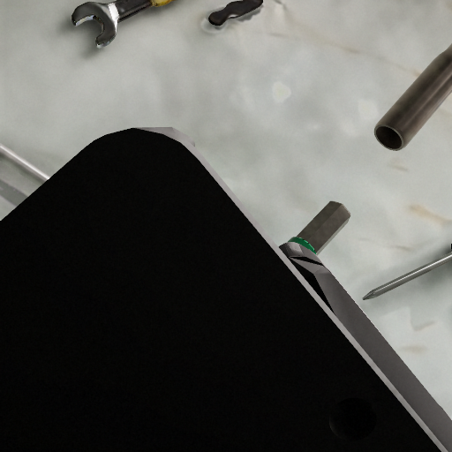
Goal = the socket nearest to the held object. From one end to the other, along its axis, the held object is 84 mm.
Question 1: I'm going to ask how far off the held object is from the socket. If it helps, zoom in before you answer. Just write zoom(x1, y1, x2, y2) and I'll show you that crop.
zoom(242, 90, 452, 300)
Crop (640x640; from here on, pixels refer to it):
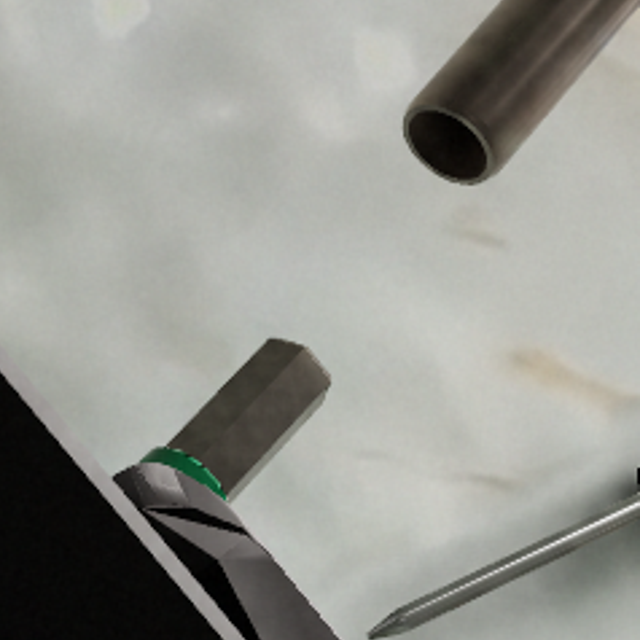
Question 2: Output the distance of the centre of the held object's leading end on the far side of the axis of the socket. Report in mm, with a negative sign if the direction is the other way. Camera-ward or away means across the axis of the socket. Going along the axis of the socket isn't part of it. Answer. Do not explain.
+1.6
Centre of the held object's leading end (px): (300, 366)
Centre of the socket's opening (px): (447, 145)
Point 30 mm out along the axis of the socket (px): (284, 332)
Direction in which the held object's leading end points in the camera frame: [0.67, -0.64, 0.36]
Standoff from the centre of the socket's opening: 31.1 mm
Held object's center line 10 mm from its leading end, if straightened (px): (242, 433)
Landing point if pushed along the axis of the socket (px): (466, 172)
